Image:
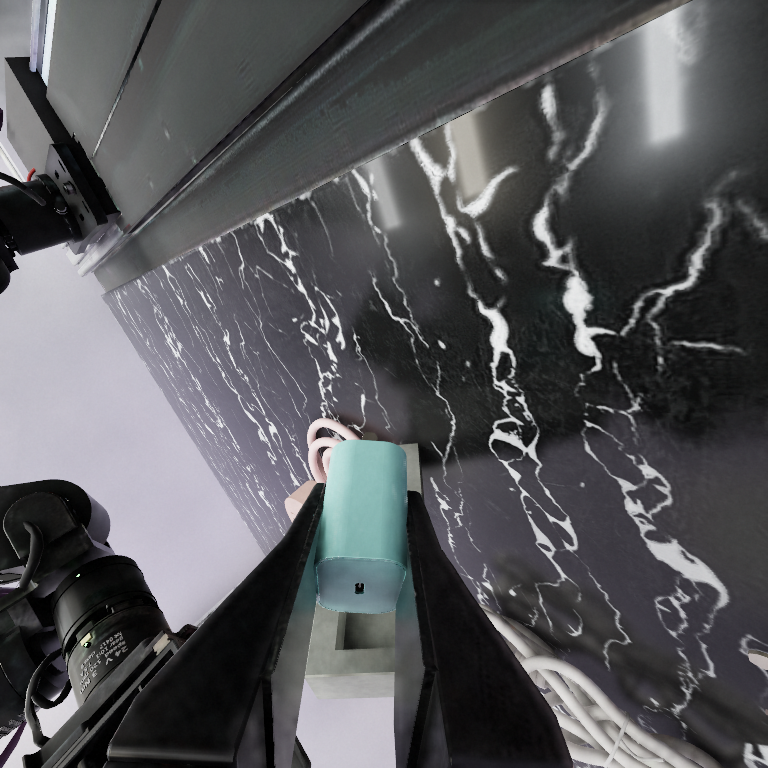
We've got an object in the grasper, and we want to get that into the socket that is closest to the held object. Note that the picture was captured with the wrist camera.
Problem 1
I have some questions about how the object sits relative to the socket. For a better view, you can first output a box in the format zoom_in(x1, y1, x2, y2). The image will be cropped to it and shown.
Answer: zoom_in(190, 410, 460, 680)
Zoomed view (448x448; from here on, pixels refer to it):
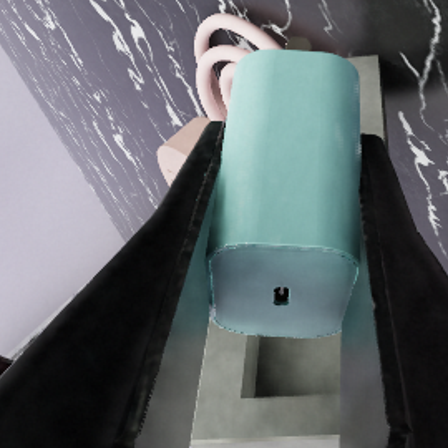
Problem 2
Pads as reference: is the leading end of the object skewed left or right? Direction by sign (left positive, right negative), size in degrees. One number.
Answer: 0
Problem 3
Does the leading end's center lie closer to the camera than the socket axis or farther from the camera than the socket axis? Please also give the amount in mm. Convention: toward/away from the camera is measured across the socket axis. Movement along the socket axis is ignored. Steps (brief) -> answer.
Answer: Leading end at (284, 238), socket at (304, 303)
Gap along the axis ≈ 28.9 mm
Pushed straight in, it lands at (304, 303)
Its miss has a component of 0.0 px farther from the camera
Scale that way ≈ 3.8 px/mm
Offset = 0.0 / 3.8 = 0.0 mm
Final answer: 0.0 mm
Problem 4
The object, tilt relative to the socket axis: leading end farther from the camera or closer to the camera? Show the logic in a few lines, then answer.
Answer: Leading end at (284, 238)
30 mm back along its center line: (290, 170)
If it were straight, that would be at (259, 153)
The difference has a component of 22.6 px closer to the camera
At about 3.91 px/mm, that's 22.6 / 3.91 = 5.8 mm
Its rear end leans asin(5.8 / 30) = 11° that way, so its leading end points farther from the camera
Final answer: Farther
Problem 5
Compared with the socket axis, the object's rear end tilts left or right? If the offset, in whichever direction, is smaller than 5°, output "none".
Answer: Right
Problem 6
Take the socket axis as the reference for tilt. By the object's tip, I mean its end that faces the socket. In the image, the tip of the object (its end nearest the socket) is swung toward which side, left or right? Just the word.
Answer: left
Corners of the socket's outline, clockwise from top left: (258, 231), (357, 224), (361, 393), (240, 398)
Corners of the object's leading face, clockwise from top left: (251, 155), (328, 159), (325, 339), (230, 334)
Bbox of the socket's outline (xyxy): [240, 224, 361, 398]
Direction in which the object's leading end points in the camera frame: [-0.08, 0.74, 0.67]
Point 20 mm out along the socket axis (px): (291, 259)
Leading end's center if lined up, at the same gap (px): (284, 238)
